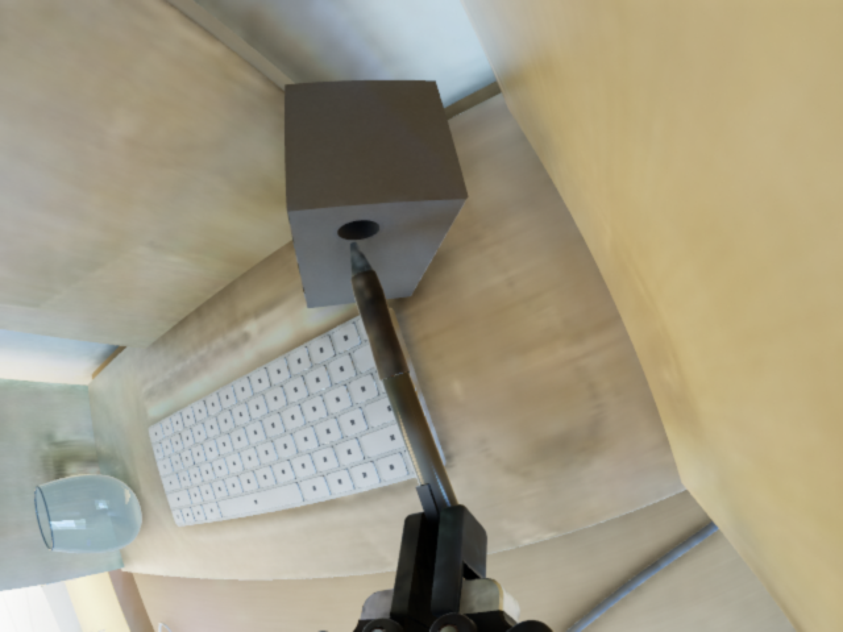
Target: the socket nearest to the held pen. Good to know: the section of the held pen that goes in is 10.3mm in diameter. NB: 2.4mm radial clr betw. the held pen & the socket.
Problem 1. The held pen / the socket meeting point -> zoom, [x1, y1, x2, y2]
[240, 190, 430, 380]
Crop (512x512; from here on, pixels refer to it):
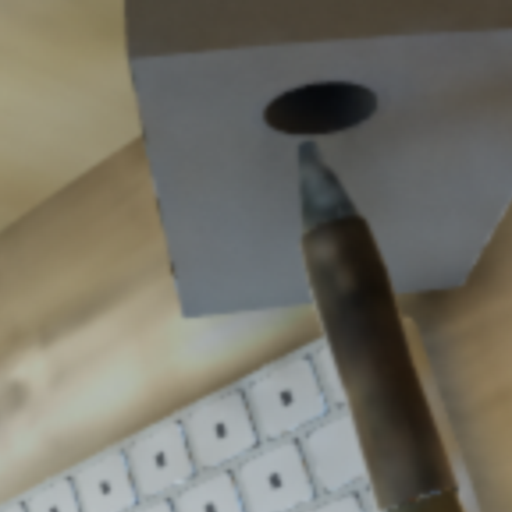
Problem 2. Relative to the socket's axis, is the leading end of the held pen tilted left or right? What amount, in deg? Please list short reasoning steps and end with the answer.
Leading end at (306, 144)
30 mm back along its center line: (373, 350)
If it were straight, that would be at (336, 358)
The difference has a component of 37.5 px right
At about 7.91 px/mm, that's 37.5 / 7.91 = 4.7 mm
Its back end leans asin(4.7 / 30) = 9° that way, so its leading end points left
Final answer: left, 9°
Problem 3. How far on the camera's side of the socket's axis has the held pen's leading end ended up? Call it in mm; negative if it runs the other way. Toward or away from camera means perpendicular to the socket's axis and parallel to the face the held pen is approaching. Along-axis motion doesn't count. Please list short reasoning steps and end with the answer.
Leading end at (306, 144), socket at (321, 109)
Gap along the axis ≈ 2.1 mm
Pushed straight in, it lands at (304, 130)
Its miss has a component of 17.7 px away from the camera
Scale that way ≈ 3.26 px/mm
Offset = 17.7 / 3.26 = 5.4 mm
Final answer: -5.4
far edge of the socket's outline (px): (324, 134)
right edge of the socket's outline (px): (379, 101)
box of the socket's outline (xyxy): [263, 81, 378, 135]
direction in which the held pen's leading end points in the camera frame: [-0.33, -0.93, 0.19]
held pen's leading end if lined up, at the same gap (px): (323, 124)
